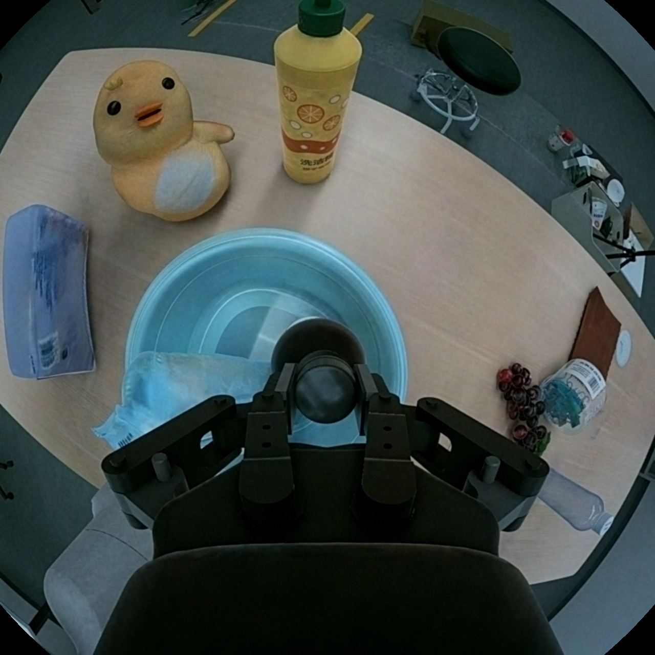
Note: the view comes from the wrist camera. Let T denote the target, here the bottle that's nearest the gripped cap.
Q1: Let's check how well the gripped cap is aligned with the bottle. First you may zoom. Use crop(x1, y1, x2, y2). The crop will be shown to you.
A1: crop(280, 310, 400, 430)
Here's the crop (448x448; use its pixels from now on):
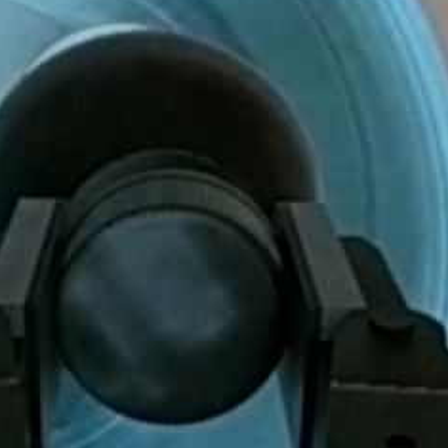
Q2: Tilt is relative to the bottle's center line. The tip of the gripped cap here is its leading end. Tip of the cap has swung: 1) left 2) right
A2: 2
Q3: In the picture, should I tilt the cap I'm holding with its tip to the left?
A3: Yes
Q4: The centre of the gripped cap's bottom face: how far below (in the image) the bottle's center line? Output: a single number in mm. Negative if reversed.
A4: 0.1
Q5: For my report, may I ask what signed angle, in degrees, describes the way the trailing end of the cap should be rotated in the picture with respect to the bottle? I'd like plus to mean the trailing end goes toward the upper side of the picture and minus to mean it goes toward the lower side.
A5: +5°
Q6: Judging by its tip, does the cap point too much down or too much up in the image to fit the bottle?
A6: up
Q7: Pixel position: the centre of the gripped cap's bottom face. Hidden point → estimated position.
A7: (171, 277)
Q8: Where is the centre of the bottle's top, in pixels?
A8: (162, 258)
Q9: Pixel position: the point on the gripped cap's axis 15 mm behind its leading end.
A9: (171, 315)
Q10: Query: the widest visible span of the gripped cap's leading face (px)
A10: 221 px
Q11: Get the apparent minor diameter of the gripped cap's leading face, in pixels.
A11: 208 px
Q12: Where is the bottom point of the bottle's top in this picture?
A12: (162, 361)
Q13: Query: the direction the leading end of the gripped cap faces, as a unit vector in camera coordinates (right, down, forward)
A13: [0.00, -0.14, 0.99]
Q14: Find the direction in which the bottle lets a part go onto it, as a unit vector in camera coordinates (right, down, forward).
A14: [-0.09, -0.06, 0.99]
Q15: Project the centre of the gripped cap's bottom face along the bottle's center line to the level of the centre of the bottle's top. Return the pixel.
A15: (165, 258)
